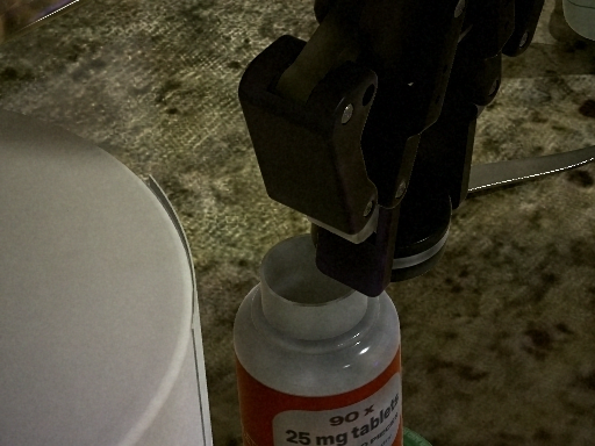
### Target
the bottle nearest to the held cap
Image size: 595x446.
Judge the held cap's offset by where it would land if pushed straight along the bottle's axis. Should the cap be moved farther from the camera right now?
No
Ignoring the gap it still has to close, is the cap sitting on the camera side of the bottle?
No
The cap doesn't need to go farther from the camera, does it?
No, it doesn't.
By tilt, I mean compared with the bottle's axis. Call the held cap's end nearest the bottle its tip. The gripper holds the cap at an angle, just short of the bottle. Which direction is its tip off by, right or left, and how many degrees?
Left, 6 degrees
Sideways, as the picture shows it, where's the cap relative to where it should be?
Too far right
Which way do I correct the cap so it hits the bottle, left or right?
left
